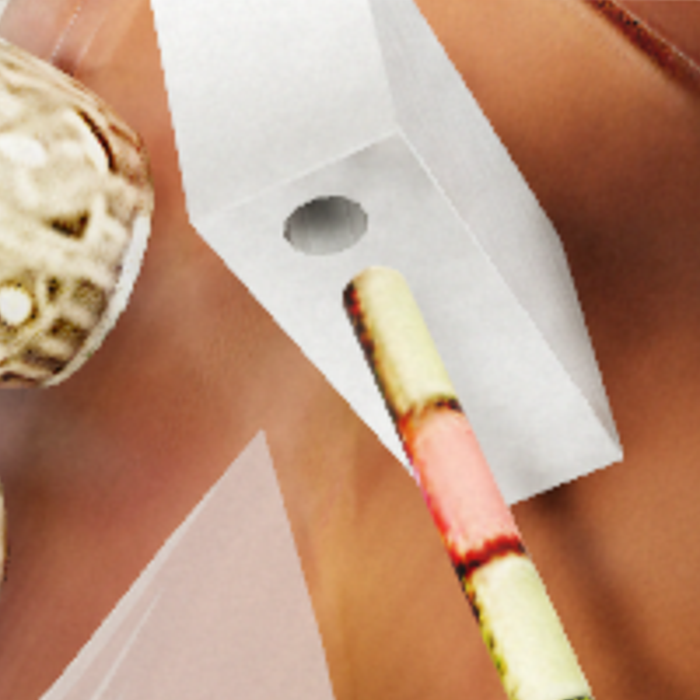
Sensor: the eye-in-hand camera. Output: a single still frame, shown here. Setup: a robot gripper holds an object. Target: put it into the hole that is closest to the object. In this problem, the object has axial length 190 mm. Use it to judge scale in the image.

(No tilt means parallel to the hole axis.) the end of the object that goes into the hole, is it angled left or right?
left
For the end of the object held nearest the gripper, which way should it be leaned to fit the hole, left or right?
left
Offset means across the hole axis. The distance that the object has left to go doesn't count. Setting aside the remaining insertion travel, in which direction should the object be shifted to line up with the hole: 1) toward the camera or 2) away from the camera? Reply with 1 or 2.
2
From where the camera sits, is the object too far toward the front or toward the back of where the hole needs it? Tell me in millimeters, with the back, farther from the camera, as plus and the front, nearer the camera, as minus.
-6 mm
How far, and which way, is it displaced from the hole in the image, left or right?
3 mm right
